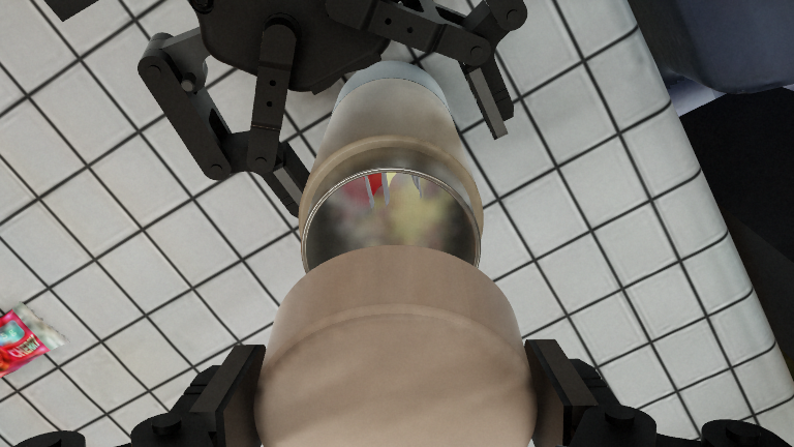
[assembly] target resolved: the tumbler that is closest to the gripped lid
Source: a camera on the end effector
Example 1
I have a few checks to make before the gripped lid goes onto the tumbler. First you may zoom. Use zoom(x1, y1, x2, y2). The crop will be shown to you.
zoom(210, 47, 610, 447)
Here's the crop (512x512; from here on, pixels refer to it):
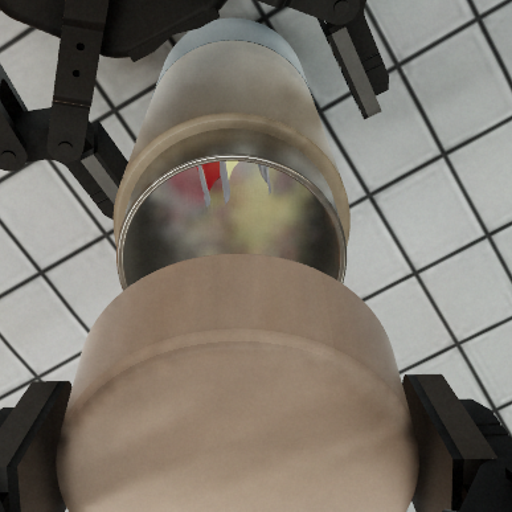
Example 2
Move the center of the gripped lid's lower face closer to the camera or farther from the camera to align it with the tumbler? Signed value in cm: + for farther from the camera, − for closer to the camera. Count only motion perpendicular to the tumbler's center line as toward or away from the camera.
-0.75
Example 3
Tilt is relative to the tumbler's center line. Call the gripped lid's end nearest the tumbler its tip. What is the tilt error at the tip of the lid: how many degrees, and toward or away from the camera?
5.7° toward the camera
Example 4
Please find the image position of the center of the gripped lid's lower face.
[237, 385]
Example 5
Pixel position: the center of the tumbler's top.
[231, 263]
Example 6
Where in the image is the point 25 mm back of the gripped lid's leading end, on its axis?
[237, 482]
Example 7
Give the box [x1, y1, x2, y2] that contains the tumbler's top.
[116, 153, 347, 361]
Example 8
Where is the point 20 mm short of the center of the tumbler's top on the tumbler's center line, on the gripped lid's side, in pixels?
[231, 304]
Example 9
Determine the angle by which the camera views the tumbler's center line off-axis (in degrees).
26.8 degrees
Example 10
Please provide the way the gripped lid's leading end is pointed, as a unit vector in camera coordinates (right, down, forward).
[0.00, -0.50, 0.87]
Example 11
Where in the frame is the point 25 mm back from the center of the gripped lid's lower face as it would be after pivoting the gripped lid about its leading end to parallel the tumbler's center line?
[238, 471]
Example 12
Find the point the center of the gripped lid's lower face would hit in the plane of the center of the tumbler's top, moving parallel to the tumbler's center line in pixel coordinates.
[236, 290]
